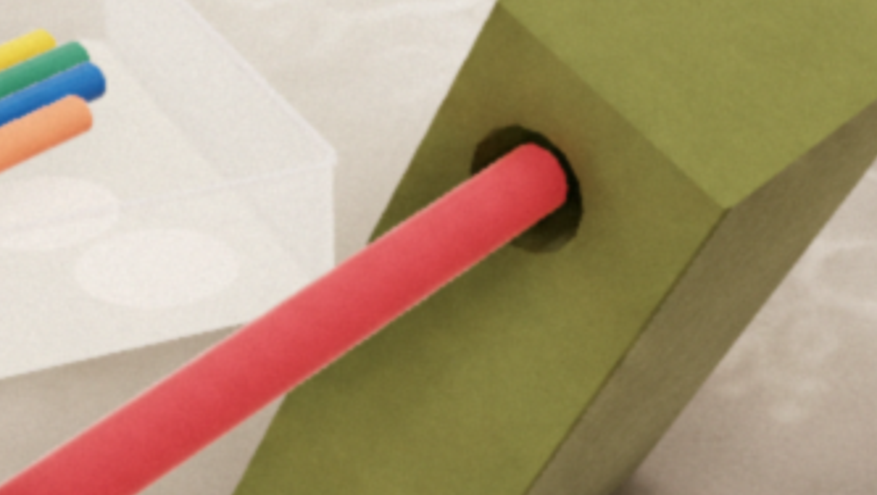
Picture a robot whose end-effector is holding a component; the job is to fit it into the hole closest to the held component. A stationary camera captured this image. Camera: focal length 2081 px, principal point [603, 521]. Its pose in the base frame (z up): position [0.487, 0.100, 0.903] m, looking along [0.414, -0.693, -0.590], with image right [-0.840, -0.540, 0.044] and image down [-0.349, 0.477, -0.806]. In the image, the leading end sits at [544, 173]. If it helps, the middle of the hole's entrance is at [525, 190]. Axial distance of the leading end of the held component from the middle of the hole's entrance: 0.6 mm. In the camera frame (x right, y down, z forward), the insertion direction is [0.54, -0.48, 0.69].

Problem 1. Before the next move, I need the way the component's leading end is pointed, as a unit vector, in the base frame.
[-0.12, -0.99, 0.12]

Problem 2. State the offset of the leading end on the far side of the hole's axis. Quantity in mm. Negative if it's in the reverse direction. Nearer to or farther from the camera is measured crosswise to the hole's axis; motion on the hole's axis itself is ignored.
-2.9

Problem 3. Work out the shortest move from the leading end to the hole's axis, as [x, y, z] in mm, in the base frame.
[1.9, 0.0, -2.2]

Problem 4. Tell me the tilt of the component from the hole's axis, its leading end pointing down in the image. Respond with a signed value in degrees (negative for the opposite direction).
-1

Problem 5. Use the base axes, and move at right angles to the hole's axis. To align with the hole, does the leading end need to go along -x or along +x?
+x

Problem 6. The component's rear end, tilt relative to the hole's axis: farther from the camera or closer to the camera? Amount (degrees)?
10 degrees farther
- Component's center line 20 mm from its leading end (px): [338, 310]
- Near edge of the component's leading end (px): [563, 161]
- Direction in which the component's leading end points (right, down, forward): [0.63, -0.53, 0.56]
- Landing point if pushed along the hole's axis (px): [549, 170]
